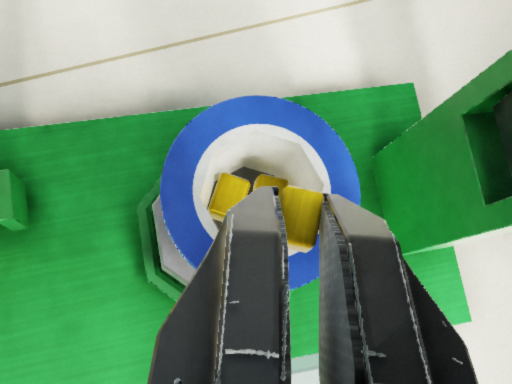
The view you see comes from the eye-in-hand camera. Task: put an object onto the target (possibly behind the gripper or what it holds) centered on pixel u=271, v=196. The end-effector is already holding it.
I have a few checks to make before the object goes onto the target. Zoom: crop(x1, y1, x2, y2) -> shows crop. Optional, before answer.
crop(180, 130, 400, 350)
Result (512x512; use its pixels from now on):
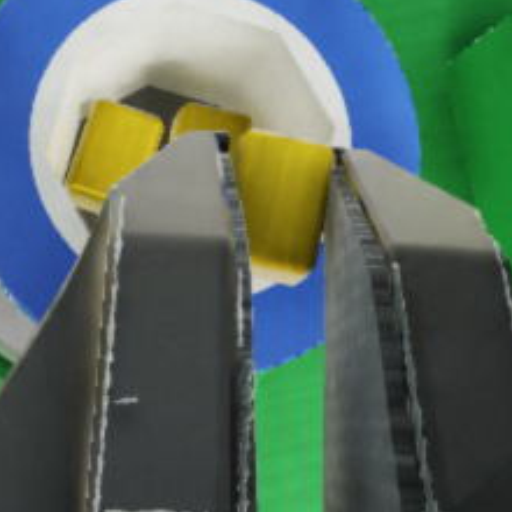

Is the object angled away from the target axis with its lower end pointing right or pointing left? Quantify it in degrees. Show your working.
Lower end at (269,216)
10 mm back along its center line: (280,194)
If it were straight, that would be at (297,196)
The difference has a component of 16.7 px left
At about 12.57 px/mm, that's 16.7 / 12.57 = 1.3 mm
Its top leans asin(1.3 / 10) = 7° that way, so its lower end points right
Answer: right, 7°

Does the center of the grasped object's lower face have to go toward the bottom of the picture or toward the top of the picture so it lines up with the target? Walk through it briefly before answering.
Lower end at (269,216), target at (211,154)
Gap along the axis ≈ 26.3 mm
Pushed straight on, it lands at (213,257)
Its miss has a component of 102.6 px toward the bottom of the picture
Scale that way ≈ 9.39 px/mm
Offset = 102.6 / 9.39 = 10.9 mm
Answer: up

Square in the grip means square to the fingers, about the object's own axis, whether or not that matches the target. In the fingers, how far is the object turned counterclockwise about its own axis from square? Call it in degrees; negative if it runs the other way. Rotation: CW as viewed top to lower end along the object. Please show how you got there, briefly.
Across its lower end, its midline runs from (223,207) to (315,226)
Square in the fingers, that would run from (222,214) to (316,219)
So it's rolled about 9° clockwise
Answer: -9

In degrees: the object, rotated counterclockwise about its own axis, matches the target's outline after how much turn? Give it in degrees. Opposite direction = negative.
2

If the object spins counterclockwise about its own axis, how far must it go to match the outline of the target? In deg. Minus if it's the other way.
2

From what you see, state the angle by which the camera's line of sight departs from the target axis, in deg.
16°

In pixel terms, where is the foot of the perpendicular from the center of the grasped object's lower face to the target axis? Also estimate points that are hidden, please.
(265,92)
